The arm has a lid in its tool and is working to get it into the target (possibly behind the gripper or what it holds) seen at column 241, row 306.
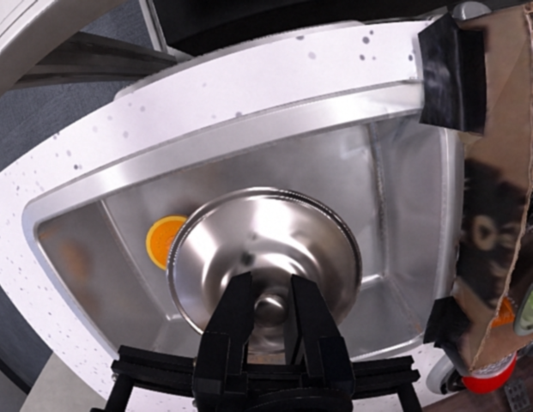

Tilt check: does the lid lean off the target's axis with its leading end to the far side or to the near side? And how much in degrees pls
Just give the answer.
Far side, 9 degrees
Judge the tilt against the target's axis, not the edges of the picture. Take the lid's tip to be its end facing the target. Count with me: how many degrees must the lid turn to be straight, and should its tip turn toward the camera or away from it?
9 degrees, toward the camera.
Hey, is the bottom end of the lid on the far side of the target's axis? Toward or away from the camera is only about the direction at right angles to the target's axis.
No
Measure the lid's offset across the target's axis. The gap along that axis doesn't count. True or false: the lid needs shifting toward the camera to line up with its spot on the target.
False
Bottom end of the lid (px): (264, 283)
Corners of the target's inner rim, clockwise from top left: (26, 226), (442, 105), (427, 337), (144, 381)
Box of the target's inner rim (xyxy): [26, 105, 442, 381]
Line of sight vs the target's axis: 46 degrees
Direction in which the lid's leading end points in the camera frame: [0.01, -0.27, 0.96]
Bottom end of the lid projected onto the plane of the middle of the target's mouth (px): (264, 271)
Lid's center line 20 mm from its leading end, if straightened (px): (264, 317)
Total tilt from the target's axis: 9 degrees
